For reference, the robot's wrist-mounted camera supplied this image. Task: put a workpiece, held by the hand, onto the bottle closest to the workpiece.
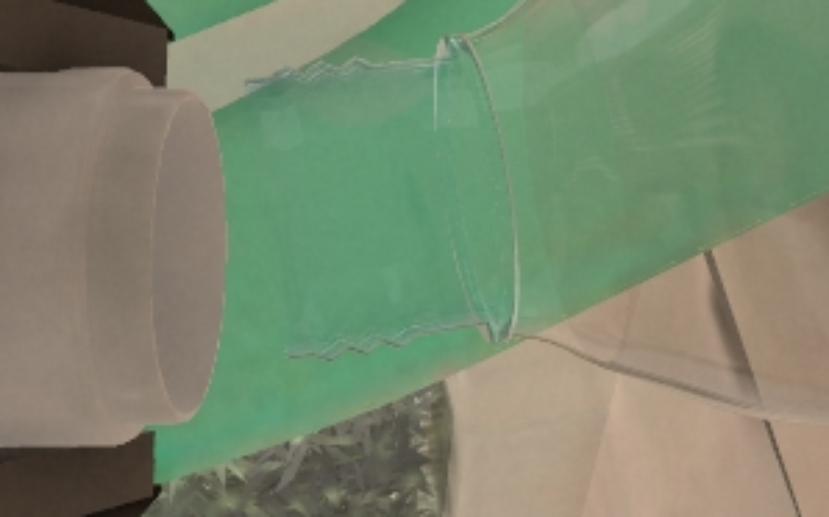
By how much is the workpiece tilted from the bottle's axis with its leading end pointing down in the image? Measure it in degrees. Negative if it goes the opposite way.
9
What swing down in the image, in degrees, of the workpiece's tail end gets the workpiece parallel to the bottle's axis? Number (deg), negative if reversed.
9
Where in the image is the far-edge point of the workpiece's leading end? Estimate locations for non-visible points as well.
[227, 253]
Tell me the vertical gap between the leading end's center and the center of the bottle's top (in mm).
9
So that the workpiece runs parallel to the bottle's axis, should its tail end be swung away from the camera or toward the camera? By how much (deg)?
13° toward
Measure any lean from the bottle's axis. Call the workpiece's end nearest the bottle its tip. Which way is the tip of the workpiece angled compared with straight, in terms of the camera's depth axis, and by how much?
Toward the camera, 13°
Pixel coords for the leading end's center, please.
[192, 254]
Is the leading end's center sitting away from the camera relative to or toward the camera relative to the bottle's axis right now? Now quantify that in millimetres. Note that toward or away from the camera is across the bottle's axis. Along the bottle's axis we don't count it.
Hard to tell from this view: somewhere between 9 mm toward and 6 mm away. A closer look or another angle would help.
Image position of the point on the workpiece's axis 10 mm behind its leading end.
[68, 255]
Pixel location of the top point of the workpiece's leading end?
[193, 87]
